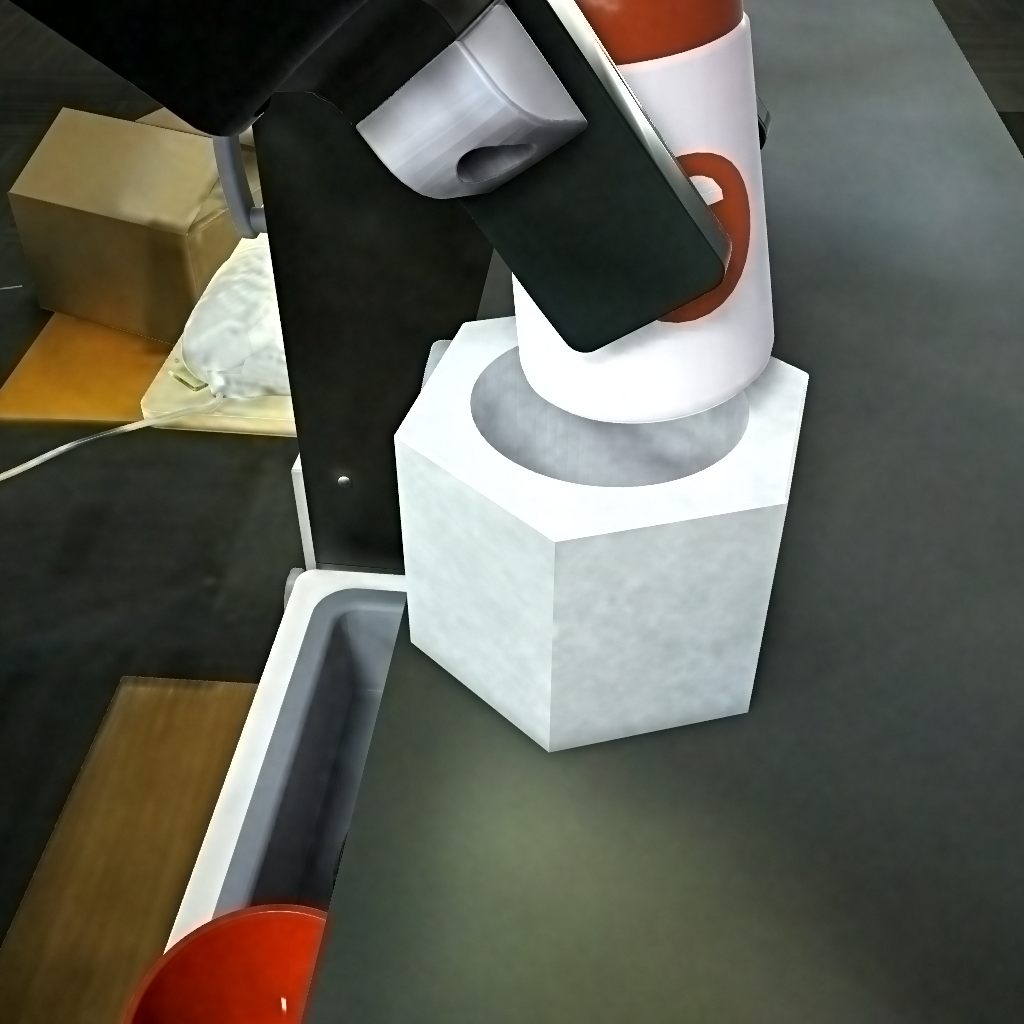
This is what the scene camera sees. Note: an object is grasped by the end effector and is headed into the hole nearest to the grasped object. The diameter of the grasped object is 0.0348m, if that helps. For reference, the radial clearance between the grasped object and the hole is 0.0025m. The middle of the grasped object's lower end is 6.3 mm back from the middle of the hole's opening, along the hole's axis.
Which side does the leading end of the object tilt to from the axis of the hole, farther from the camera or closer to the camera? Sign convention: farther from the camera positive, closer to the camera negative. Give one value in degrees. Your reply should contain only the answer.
-1.3
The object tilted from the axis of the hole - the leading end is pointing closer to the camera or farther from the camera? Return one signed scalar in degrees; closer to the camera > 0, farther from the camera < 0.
1.3
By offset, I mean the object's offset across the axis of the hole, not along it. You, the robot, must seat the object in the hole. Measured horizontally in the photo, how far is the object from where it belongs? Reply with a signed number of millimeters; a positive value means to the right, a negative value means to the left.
+5 mm
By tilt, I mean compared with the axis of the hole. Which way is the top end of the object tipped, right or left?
It's tipped left.
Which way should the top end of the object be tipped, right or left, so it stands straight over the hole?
It should be tipped right.
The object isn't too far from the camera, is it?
Yes, it is.
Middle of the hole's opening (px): [608, 401]
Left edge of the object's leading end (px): [528, 370]
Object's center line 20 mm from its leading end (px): [635, 230]
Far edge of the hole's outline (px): [615, 329]
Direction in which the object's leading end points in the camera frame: [0.14, 0.79, 0.60]
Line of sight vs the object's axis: 59.2°
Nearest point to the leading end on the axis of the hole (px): [611, 363]
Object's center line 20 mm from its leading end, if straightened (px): [657, 231]
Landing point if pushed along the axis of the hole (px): [643, 400]
